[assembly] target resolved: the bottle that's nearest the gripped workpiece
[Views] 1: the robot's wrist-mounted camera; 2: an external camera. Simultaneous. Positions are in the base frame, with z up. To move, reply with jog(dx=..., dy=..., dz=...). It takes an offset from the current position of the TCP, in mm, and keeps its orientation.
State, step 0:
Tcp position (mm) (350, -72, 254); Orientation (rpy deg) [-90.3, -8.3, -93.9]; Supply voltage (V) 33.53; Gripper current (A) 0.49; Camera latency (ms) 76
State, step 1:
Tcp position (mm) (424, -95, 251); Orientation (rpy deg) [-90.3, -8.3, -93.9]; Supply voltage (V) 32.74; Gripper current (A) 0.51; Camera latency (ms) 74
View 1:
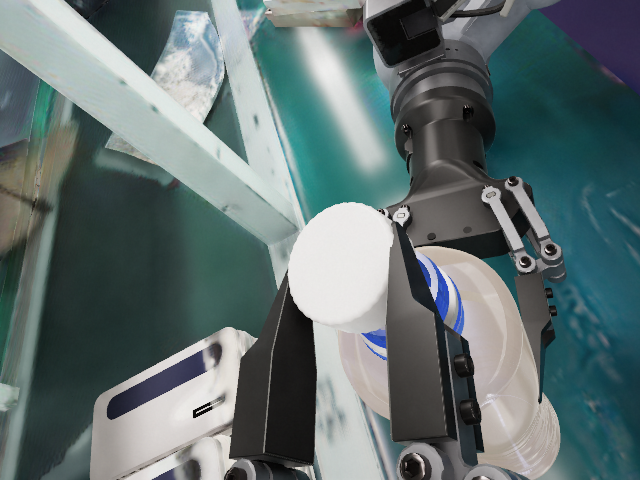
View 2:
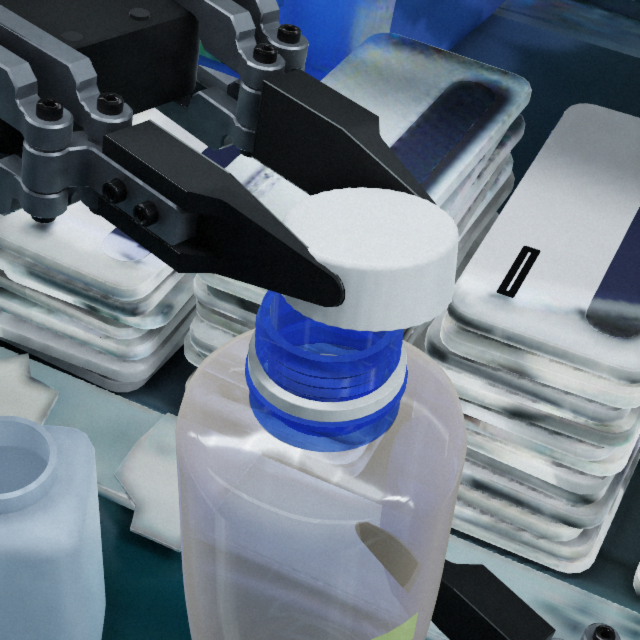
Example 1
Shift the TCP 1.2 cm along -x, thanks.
jog(dx=-12, dy=0, dz=0)
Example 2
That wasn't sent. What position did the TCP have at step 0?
(350, -72, 254)
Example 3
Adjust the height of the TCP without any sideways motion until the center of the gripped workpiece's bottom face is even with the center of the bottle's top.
jog(dx=0, dy=0, dz=-6)
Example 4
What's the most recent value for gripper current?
0.51 A
